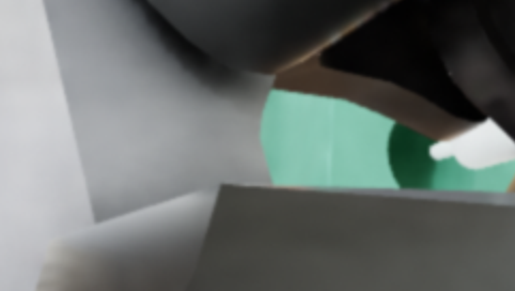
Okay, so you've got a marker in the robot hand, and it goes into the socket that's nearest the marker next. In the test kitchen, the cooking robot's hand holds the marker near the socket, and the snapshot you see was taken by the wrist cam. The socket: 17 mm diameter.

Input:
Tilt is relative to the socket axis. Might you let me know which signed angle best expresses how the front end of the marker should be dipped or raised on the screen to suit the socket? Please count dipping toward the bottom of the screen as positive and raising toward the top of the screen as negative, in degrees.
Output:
+4°
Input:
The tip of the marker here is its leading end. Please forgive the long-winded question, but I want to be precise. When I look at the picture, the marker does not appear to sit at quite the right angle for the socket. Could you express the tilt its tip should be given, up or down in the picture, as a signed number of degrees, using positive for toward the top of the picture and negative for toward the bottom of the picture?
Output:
-4°
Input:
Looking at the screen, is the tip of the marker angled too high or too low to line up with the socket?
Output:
Too high
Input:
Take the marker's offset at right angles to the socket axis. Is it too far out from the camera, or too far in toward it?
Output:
Too far in toward the camera, 3.9 mm.
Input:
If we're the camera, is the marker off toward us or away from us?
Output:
toward us
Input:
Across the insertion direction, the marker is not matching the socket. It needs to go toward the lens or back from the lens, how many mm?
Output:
Back from the lens, 3.9 mm.
